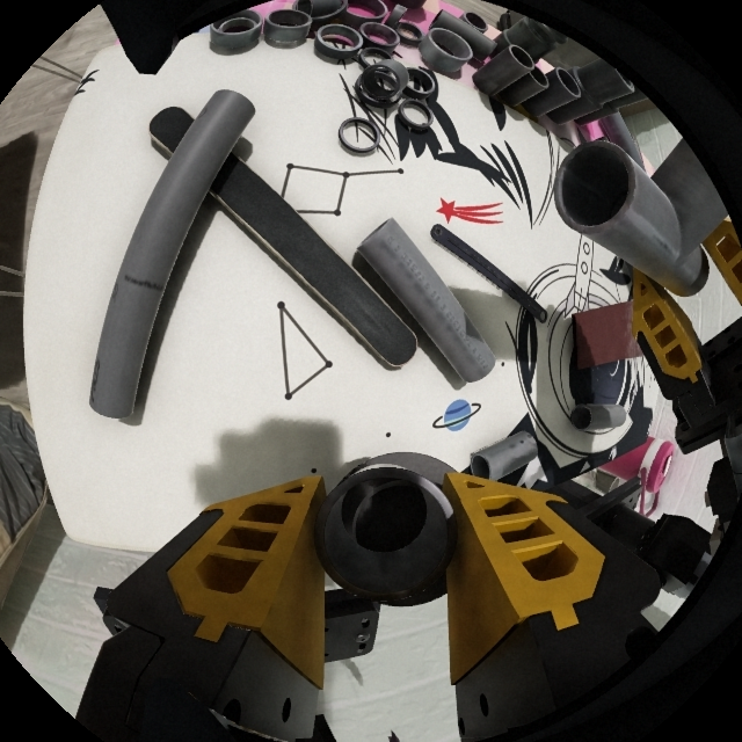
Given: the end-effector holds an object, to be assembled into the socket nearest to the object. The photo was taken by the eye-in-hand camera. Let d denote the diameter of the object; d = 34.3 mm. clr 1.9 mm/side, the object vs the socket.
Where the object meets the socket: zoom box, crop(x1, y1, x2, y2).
crop(290, 390, 520, 620)
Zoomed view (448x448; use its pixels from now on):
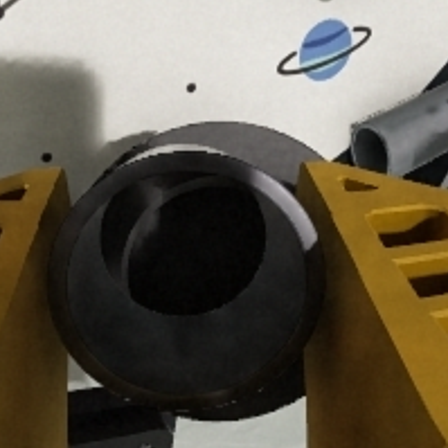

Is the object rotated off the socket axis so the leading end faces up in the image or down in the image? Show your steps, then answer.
Leading end at (183, 238)
30 mm back along its center line: (186, 278)
If it were straight, that would be at (186, 226)
The difference has a component of 52.3 px down in the image
At about 7.51 px/mm, that's 52.3 / 7.51 = 7.0 mm
Its rear end leans asin(7.0 / 30) = 13° that way, so its leading end points up in the image
Answer: Up

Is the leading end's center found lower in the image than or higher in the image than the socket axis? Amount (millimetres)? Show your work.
Leading end at (183, 238), socket at (222, 271)
Gap along the axis ≈ 9.1 mm
Pushed straight in, it lands at (182, 241)
Its miss has a component of 30.9 px up in the image
Scale that way ≈ 5.09 px/mm
Offset = 30.9 / 5.09 = 6.1 mm
Answer: Higher, 6.1 mm

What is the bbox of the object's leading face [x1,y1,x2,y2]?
[86, 144, 279, 328]

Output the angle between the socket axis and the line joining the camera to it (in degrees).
4 degrees

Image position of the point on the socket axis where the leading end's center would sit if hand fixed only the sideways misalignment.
(226, 271)
